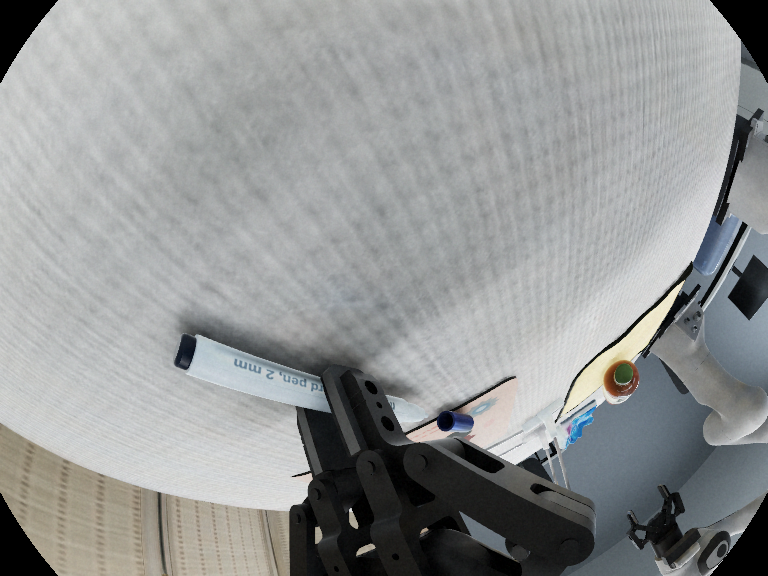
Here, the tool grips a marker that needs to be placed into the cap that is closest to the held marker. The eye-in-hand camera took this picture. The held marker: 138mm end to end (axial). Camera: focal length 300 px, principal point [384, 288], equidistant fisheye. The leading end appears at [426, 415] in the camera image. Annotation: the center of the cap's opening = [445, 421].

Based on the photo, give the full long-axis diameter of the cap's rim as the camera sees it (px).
16

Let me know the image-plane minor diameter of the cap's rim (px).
14

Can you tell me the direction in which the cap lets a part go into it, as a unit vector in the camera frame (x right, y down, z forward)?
[0.67, 0.41, 0.63]

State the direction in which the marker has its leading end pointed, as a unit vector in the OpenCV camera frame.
[0.66, 0.41, 0.63]

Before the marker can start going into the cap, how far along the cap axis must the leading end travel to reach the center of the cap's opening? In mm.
32.2 mm

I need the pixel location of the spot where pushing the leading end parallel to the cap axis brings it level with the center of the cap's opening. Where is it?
[453, 419]

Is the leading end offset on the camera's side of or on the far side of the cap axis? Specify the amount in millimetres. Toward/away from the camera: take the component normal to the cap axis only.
5.6 mm to the camera's side

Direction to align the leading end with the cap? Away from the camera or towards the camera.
away

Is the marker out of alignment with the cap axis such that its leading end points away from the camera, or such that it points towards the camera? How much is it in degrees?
0.6° away
